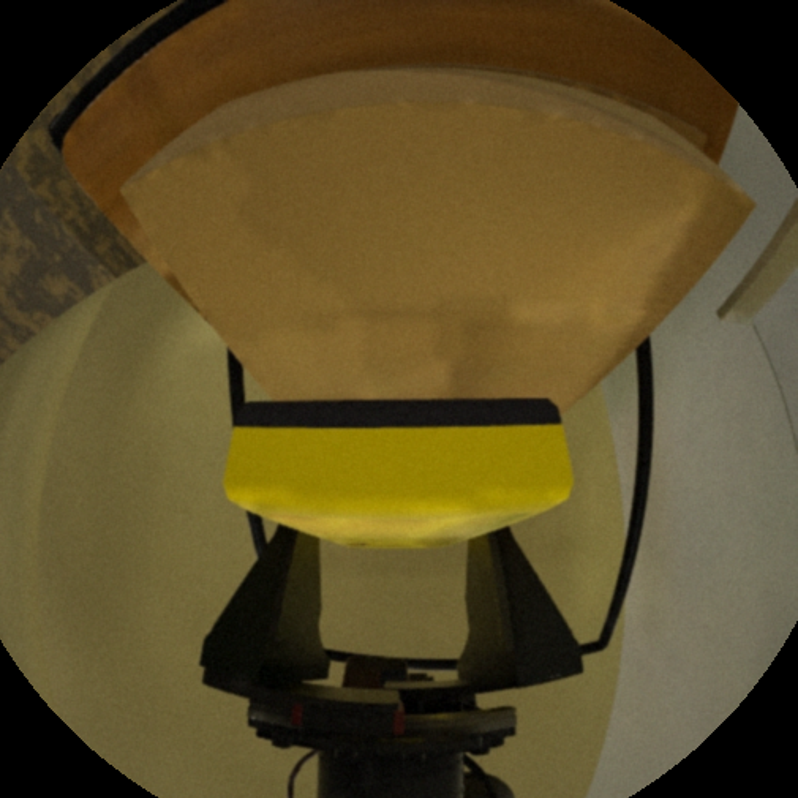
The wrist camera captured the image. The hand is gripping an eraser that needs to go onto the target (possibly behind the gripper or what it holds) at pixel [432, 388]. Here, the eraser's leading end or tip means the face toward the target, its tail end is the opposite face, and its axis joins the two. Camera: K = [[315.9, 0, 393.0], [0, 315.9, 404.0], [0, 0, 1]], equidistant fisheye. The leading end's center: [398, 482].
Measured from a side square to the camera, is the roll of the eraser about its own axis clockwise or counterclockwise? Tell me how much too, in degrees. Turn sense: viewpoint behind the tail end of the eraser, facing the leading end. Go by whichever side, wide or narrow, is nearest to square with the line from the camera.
counterclockwise, 0.3 deg
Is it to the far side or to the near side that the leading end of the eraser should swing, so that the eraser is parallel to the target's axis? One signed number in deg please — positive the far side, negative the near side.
-5.6
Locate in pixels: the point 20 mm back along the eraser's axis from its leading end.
[398, 531]
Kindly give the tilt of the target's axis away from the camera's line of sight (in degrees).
64.5 deg
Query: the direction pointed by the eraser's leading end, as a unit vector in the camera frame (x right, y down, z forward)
[0.01, -0.88, 0.48]
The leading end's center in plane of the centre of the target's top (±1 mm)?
no
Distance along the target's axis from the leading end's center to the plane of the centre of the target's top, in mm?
42 mm
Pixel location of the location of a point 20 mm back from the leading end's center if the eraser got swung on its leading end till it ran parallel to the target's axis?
[397, 531]
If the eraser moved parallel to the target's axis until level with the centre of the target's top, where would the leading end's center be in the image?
[398, 386]
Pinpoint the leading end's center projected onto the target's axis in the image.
[435, 482]
